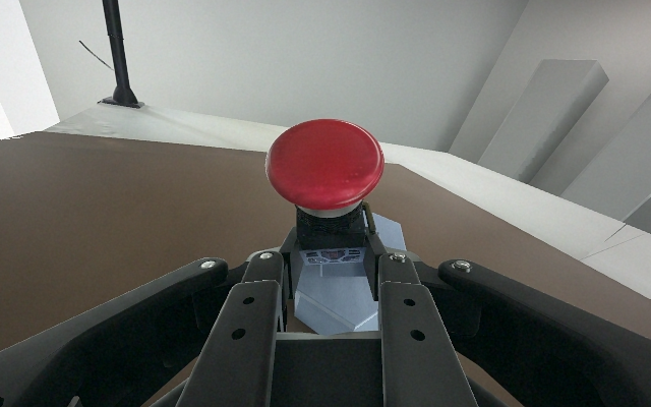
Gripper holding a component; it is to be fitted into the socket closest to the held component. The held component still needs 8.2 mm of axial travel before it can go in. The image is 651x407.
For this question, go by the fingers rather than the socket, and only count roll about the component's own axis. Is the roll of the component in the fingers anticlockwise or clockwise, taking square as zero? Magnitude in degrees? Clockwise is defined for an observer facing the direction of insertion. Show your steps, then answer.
Across its leading end, its midline runs from [305, 248] to [360, 245]
Square in the fingers, that would run from [305, 247] to [361, 245]
So it's rolled about 2° anticlockwise
Final answer: 2° anticlockwise

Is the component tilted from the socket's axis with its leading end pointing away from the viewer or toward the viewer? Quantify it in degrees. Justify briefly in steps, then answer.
Leading end at [333, 246]
50 mm back along its center line: [326, 201]
If it were straight, that would be at [327, 200]
The difference has a component of 1.5 px toward the viewer
At about 1.86 px/mm, that's 1.5 / 1.86 = 0.8 mm
Its back end leans asin(0.8 / 50) = 1° that way, so its leading end points away from the viewer
Final answer: 1° away

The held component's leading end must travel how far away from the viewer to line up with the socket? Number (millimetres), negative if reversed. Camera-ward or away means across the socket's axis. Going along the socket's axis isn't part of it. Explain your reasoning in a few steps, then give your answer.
Leading end at [333, 246], socket at [350, 253]
Gap along the axis ≈ 8.2 mm
Pushed straight in, it lands at [333, 251]
Its miss has a component of 1.4 px away from the viewer
Scale that way ≈ 1.44 px/mm
Offset = 1.4 / 1.44 = 1.0 mm
Final answer: -1.0

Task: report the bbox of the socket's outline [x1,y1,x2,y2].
[318, 231, 386, 277]

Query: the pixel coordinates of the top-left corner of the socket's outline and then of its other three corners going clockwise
[319, 233], [379, 231], [386, 276], [318, 277]

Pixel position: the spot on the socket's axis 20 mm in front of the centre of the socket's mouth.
[351, 239]

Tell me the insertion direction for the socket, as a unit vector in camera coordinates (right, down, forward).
[0.08, 0.58, 0.81]
